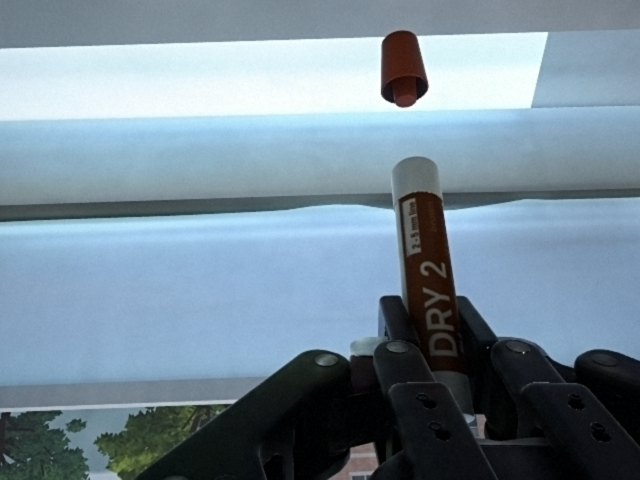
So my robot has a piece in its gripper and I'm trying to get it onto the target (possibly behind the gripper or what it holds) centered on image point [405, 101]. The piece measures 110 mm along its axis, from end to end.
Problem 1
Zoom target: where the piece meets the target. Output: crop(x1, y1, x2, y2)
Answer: crop(330, 90, 530, 290)
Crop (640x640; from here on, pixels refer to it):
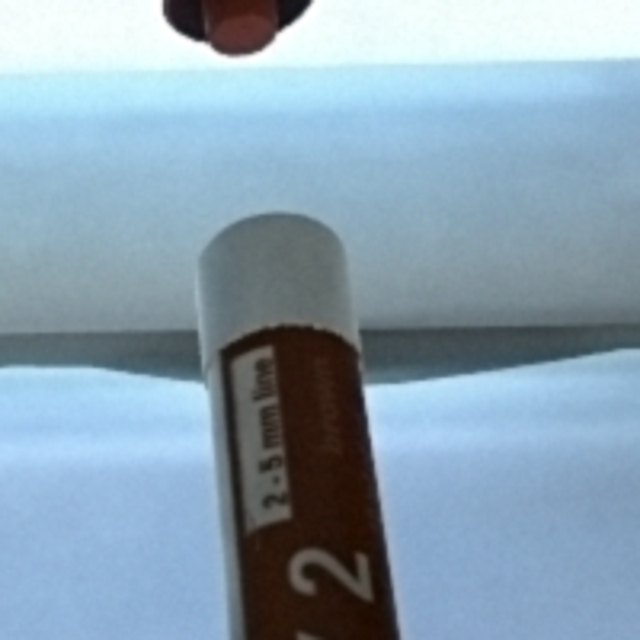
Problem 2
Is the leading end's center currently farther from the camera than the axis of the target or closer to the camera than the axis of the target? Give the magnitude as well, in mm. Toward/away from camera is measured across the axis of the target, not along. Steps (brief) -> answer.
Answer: Leading end at [269, 260], target at [243, 37]
Gap along the axis ≈ 28.8 mm
Pushed straight on, it lands at [245, 54]
Its miss has a component of 16.9 px farther from the camera
Scale that way ≈ 4.68 px/mm
Offset = 16.9 / 4.68 = 3.6 mm
Final answer: Farther, 3.6 mm
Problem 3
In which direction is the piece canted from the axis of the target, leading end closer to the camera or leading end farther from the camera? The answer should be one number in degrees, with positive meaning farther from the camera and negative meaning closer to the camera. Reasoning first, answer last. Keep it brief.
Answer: If it were straight, the piece would be seen about 63° from end-on
It's seen about 49° from end-on
Its tail end leans 63 - 49 = 14° closer to the camera, so its leading end points farther from the camera
Final answer: 14
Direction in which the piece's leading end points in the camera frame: [0.01, -0.83, 0.55]
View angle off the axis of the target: 56 deg
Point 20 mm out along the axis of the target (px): [259, 180]
